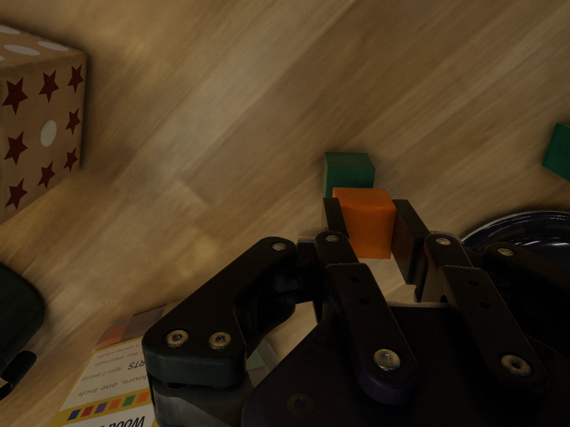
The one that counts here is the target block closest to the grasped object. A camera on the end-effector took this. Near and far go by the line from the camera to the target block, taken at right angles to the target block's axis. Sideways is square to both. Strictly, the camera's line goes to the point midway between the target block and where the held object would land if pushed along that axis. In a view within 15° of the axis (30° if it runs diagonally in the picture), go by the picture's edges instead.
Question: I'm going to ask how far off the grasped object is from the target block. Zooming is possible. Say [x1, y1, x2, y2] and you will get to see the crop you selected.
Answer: [280, 150, 400, 270]
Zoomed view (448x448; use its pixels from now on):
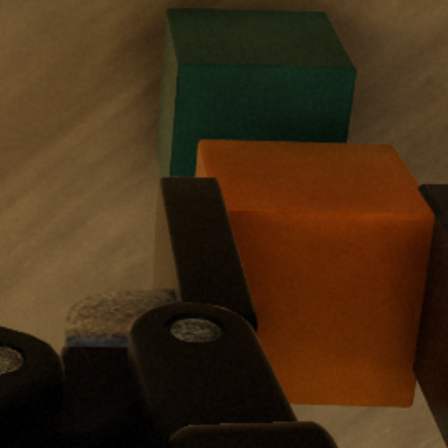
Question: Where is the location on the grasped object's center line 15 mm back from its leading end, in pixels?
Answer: (304, 276)
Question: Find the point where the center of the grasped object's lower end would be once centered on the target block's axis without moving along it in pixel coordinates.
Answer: (275, 197)
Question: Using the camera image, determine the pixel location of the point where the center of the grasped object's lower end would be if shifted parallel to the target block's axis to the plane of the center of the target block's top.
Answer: (270, 178)
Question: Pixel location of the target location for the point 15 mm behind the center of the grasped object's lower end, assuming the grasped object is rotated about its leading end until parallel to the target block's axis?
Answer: (304, 284)
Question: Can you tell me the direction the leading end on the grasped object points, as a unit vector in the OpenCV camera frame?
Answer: [0.03, -0.40, 0.92]
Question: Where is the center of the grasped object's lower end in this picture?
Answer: (286, 230)
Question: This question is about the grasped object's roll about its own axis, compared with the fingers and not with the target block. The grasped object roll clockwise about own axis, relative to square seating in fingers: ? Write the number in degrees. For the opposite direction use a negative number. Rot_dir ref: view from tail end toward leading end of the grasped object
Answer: 0
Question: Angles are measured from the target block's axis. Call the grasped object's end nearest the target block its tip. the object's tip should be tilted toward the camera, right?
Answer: yes
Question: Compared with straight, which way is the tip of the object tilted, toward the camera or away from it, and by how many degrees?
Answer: Away from the camera, 5°
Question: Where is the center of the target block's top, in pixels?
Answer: (259, 148)
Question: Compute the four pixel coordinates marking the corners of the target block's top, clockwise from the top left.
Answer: (177, 63), (359, 68), (336, 228), (165, 223)
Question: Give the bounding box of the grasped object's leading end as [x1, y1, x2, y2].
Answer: [184, 137, 394, 317]
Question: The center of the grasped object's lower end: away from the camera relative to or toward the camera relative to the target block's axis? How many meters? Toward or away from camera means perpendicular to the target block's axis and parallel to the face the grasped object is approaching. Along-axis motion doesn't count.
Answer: 0.005 m away
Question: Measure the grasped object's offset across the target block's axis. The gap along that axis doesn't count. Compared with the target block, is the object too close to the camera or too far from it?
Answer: Too far
